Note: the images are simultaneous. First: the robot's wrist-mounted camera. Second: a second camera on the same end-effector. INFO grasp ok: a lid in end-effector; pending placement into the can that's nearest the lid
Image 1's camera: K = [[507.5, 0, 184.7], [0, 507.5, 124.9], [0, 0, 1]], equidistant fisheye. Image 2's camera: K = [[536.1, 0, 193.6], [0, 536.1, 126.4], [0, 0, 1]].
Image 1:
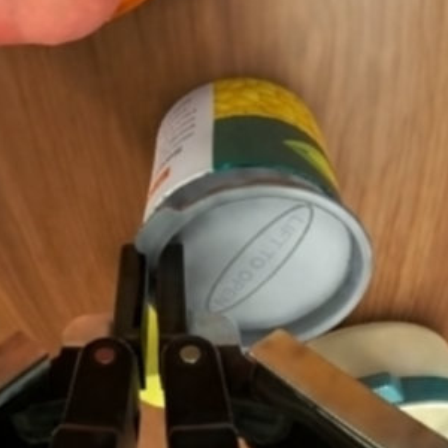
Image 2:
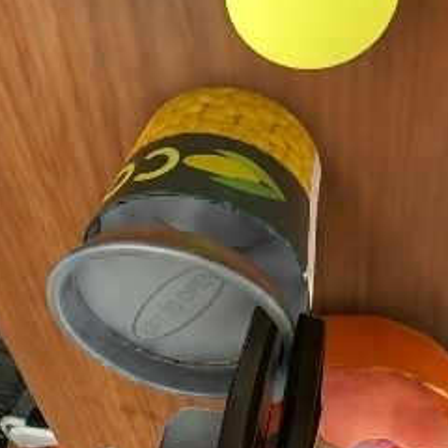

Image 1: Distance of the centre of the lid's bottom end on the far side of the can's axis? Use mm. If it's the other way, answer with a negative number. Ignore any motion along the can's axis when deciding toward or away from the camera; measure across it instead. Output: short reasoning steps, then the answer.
Image 1: leading end at (256, 261), can at (246, 249)
Image 2: leading end at (176, 300), can at (191, 283)
Let g be the gap along the axis, d the offset away from image 1's camera, and s the offset to the right in image 1
s ≈ 2.7 mm
In image 1 it looks 4.1 mm out along the axis: 0.7 g + 0.71 d - 0.01 s = 4.1
In image 2 it looks 5.3 mm out along the axis: 0.78 g - 0.58 d + 0.23 s = 5.3
Solving: g = 6.0 mm, d = -0.1 mm
So: -0.1
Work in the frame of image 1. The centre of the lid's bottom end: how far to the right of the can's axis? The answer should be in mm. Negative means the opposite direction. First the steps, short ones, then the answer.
Leading end at (256, 261), can at (246, 249)
Gap along the axis ≈ 5.9 mm
Pushed straight in, it lands at (255, 248)
Its miss has a component of 8.8 px right
Scale that way ≈ 3.26 px/mm
Offset = 8.8 / 3.26 = 2.7 mm
So: +2.7
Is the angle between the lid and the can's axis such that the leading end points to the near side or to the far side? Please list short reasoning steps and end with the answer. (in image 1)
If it were straight, the lid would be seen about 46° from end-on
It's seen about 41° from end-on
Its rear end leans 46 - 41 = 5° to the near side, so its leading end points to the far side
So: Far side
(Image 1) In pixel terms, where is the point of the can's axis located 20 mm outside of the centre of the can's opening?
(250, 298)
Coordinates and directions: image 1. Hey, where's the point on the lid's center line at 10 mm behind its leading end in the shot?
(259, 284)
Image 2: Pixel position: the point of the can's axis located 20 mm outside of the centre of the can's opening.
(172, 346)
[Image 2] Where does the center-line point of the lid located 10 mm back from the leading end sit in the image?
(166, 334)
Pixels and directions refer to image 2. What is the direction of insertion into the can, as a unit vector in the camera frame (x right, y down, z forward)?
[0.23, -0.54, 0.81]
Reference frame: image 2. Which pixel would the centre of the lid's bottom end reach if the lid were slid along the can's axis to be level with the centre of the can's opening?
(182, 283)
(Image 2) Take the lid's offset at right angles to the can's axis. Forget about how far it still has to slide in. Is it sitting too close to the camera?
No
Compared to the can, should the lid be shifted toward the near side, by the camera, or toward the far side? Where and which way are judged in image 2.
Toward the near side, 1.1 mm.
